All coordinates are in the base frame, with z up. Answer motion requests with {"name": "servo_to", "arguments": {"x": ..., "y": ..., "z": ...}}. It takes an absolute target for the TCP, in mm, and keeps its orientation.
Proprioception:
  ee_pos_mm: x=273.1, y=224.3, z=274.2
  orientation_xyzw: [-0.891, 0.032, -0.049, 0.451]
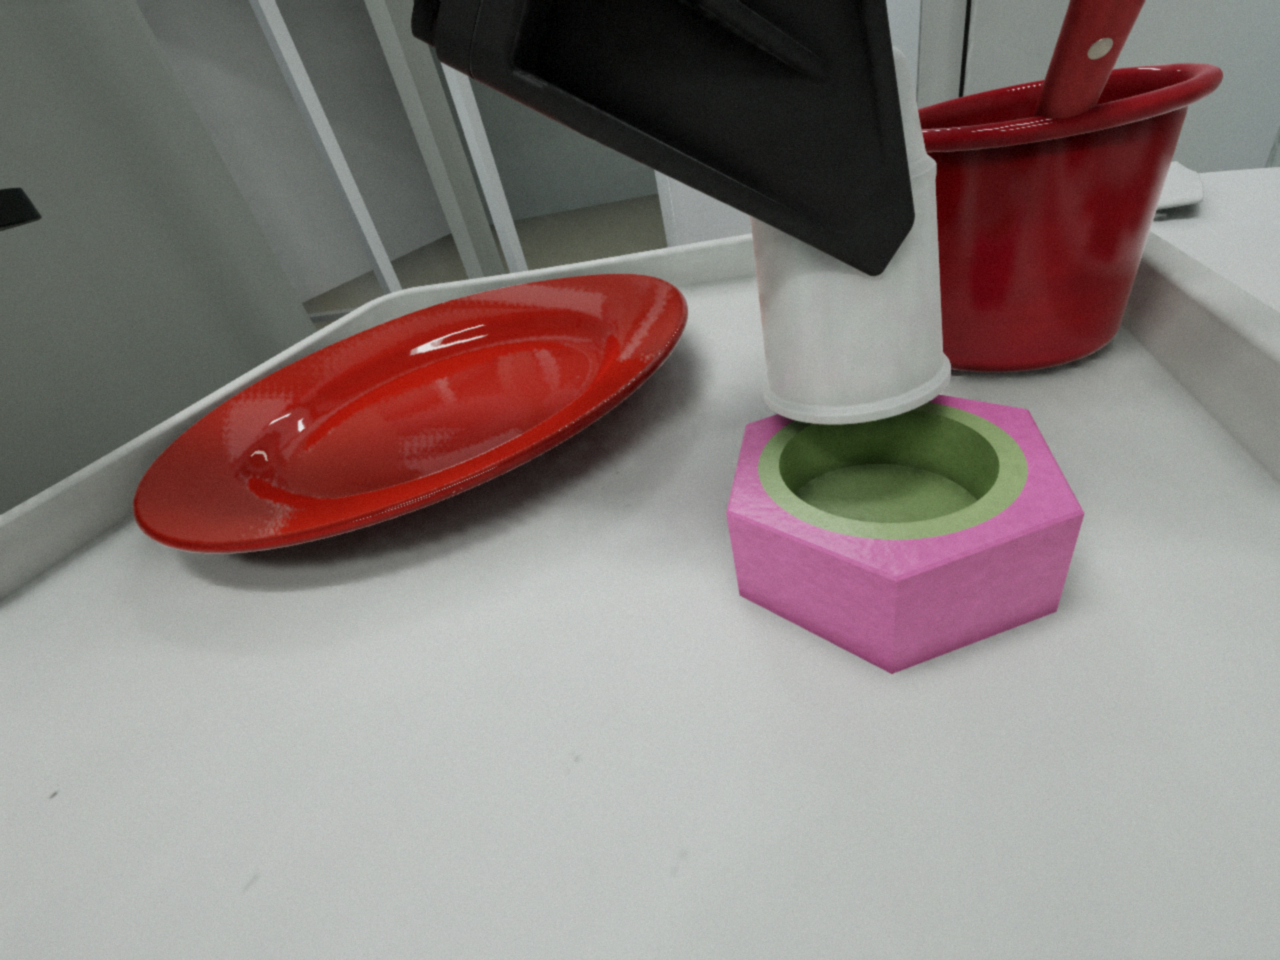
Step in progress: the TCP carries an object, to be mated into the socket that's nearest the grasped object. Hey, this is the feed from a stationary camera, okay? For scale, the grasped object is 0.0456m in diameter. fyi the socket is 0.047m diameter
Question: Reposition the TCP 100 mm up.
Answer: {"name": "servo_to", "arguments": {"x": 273.1, "y": 224.3, "z": 374.2}}
